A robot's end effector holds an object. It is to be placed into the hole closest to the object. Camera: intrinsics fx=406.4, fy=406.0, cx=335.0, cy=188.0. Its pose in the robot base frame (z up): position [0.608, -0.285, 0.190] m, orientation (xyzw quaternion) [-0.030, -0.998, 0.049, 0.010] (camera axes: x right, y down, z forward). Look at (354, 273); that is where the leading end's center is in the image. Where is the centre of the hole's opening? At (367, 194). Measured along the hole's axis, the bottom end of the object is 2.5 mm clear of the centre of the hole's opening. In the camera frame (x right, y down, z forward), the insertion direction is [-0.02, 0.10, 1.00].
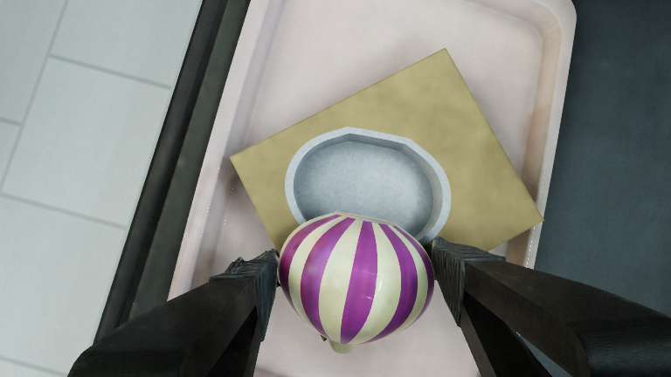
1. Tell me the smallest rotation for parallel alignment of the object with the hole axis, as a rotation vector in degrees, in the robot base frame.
[5, 0, 0]
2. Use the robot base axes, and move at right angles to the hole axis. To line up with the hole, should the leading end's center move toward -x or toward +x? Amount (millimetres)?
7.2 mm -x
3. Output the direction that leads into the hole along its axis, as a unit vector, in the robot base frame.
[0.00, 0.00, -1.00]
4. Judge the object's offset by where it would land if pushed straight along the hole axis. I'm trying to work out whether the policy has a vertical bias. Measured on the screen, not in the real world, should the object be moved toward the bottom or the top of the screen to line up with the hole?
Top
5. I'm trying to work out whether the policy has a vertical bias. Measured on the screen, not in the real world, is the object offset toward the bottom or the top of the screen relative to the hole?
Bottom
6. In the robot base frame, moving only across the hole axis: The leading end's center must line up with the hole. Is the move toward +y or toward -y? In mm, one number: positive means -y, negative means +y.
29.5
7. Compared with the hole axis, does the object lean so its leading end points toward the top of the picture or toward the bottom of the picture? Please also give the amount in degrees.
5.3° up
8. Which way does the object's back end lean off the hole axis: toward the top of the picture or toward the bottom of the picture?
Down
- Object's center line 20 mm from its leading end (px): (358, 286)
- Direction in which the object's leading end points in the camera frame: [-0.02, 0.00, 1.00]
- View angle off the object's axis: 12.2°
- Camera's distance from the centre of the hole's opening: 15.7 cm
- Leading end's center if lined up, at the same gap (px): (368, 193)
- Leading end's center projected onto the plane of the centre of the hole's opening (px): (354, 273)
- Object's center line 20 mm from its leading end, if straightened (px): (358, 280)
